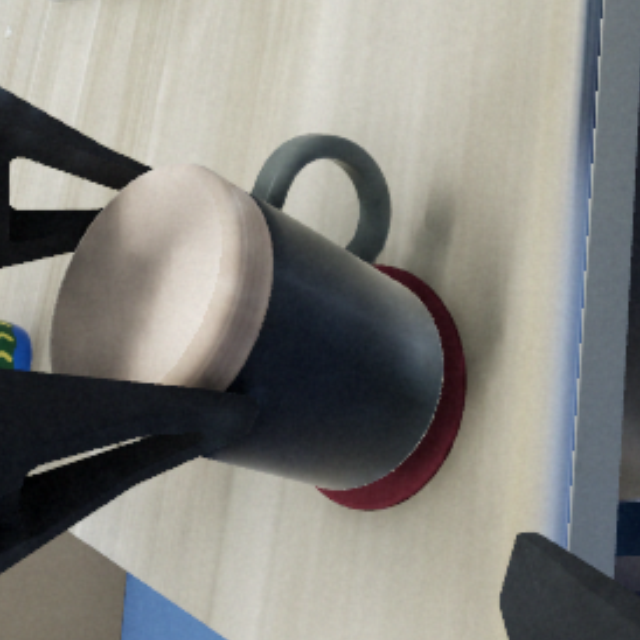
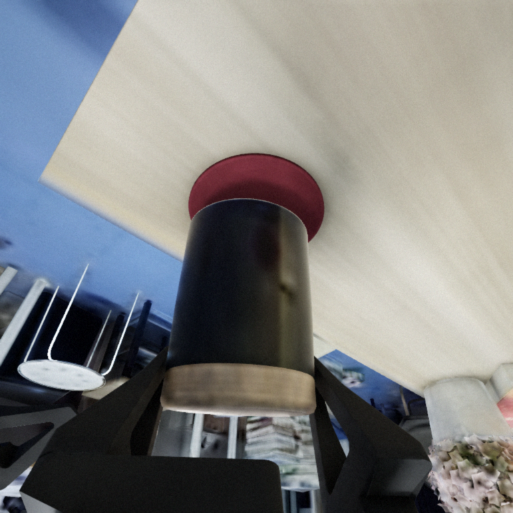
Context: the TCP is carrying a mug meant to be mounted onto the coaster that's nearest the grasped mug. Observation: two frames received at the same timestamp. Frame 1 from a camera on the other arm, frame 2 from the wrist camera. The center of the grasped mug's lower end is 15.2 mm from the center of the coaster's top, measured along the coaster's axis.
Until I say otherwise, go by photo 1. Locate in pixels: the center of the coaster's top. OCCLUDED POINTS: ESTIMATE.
(358, 381)
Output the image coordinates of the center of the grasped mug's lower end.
(345, 378)
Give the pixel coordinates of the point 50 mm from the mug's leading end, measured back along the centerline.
(258, 339)
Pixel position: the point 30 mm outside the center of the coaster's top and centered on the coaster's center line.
(301, 370)
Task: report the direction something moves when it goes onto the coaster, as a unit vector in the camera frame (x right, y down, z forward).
[0.81, 0.24, 0.54]
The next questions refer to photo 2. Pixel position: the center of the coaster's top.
(256, 216)
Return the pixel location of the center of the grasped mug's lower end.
(248, 237)
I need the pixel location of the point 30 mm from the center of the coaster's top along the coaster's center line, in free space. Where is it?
(255, 247)
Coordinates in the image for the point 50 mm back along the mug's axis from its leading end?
(244, 307)
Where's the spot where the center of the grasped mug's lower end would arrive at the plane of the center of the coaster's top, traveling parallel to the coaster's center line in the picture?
(249, 221)
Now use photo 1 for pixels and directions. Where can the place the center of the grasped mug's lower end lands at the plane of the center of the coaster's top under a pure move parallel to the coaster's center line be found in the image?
(373, 383)
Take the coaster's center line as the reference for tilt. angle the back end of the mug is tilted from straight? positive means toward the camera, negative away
+8°
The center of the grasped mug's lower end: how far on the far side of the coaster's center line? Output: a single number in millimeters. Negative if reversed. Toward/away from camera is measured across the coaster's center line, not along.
-7.6
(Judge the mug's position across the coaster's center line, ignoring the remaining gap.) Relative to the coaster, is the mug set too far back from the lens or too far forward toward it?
Too far forward toward the lens, 7.6 mm.
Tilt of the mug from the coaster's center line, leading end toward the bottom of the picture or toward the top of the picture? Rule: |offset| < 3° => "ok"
Down
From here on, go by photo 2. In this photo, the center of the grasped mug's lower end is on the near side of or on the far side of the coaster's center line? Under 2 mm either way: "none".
Far side
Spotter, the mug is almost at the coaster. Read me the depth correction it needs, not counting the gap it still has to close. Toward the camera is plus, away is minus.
+5.6 mm
